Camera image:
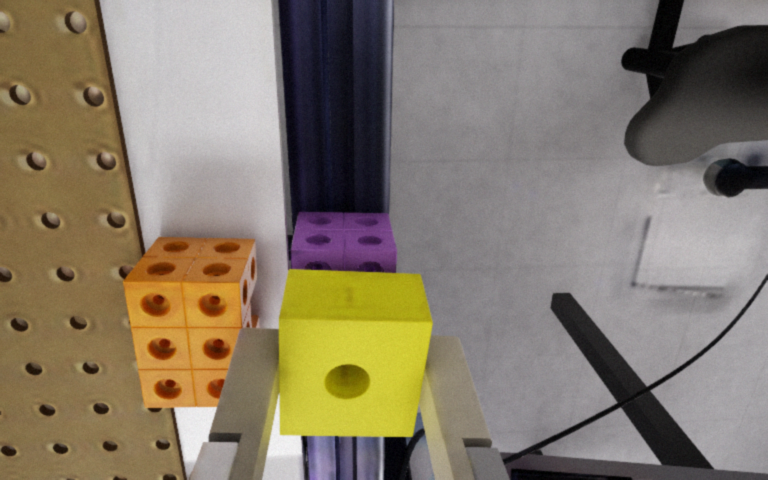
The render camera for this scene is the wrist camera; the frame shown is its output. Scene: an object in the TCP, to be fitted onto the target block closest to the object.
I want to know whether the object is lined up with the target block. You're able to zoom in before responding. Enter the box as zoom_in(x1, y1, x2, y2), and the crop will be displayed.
zoom_in(200, 210, 450, 460)
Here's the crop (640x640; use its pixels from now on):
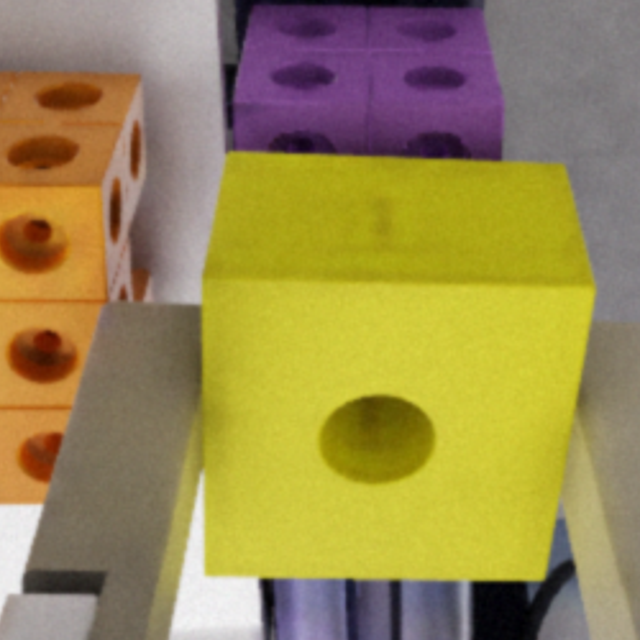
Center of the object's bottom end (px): (387, 302)
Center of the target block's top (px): (366, 270)
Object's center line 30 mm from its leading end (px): (389, 441)
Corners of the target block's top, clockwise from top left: (229, 99), (507, 102), (485, 419), (238, 422)
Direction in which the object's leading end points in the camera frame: [-0.07, -0.46, 0.88]
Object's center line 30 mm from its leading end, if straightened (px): (392, 431)
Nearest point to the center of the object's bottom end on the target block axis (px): (366, 301)
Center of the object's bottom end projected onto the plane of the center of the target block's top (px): (386, 271)

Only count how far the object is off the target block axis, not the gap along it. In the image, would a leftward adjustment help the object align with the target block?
Yes

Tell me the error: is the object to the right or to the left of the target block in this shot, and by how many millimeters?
To the right, 3.1 millimeters

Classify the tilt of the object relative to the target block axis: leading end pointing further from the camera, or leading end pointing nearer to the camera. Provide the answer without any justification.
Nearer

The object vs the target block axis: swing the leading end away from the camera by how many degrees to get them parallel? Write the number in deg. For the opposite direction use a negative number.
3

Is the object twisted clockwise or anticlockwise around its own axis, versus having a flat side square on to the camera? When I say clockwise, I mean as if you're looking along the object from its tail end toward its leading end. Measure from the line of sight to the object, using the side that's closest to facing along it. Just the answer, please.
Clockwise

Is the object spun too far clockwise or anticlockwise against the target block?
clockwise
